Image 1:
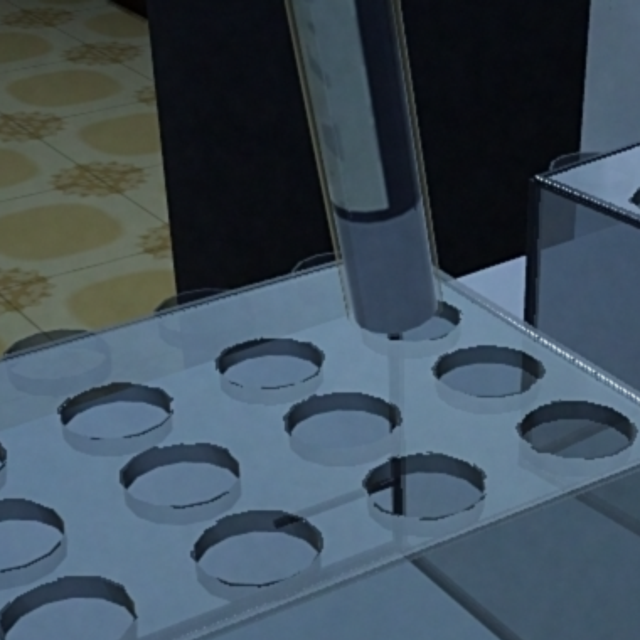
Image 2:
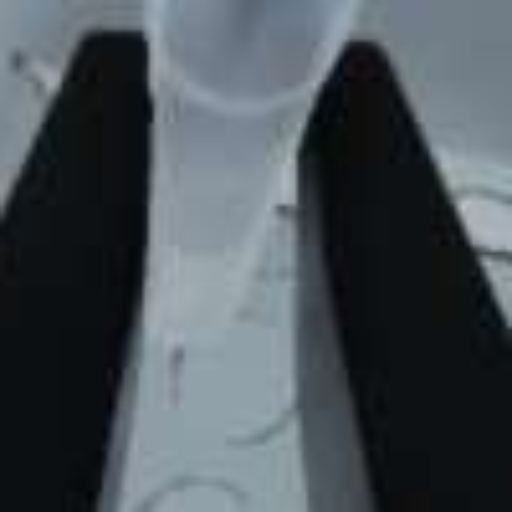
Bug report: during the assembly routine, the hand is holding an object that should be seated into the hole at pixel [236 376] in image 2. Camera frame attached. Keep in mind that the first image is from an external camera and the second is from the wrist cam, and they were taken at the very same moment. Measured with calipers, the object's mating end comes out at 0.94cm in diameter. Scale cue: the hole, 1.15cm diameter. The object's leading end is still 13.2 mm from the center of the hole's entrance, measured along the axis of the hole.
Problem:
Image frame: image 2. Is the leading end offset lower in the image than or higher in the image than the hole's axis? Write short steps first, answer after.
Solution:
Leading end at (186, 293), hole at (236, 376)
Gap along the axis ≈ 13.2 mm
Pushed straight in, it lands at (208, 319)
Its miss has a component of 57.2 px up in the image
Scale that way ≈ 11.01 px/mm
Offset = 57.2 / 11.01 = 5.2 mm
=> Higher
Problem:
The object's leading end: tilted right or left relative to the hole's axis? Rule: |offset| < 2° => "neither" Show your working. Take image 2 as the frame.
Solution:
Leading end at (186, 293)
50 mm back along its center line: (213, 169)
If it were straight, that would be at (69, 159)
The difference has a component of 142.0 px right
At about 15.04 px/mm, that's 142.0 / 15.04 = 9.4 mm
Its top leans asin(9.4 / 50) = 11° that way, so its leading end points left
=> Left
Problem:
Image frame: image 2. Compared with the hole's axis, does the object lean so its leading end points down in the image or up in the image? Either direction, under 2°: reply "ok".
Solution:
ok
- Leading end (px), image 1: (395, 309)
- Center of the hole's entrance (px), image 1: (343, 420)
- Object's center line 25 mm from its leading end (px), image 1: (353, 62)
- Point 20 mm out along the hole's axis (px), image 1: (337, 237)
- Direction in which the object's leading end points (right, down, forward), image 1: [0.14, 0.70, 0.70]
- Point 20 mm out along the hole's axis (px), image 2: (204, 341)
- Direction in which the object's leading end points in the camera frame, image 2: [-0.14, 0.34, 0.93]
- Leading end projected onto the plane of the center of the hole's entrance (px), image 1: (396, 428)
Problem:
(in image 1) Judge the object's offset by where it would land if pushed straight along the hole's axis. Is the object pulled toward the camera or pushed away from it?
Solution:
pulled
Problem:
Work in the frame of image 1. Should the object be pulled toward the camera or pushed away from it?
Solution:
pushed
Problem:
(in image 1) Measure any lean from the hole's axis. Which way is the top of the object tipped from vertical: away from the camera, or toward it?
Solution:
toward
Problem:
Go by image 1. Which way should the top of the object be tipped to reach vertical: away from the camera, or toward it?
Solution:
away
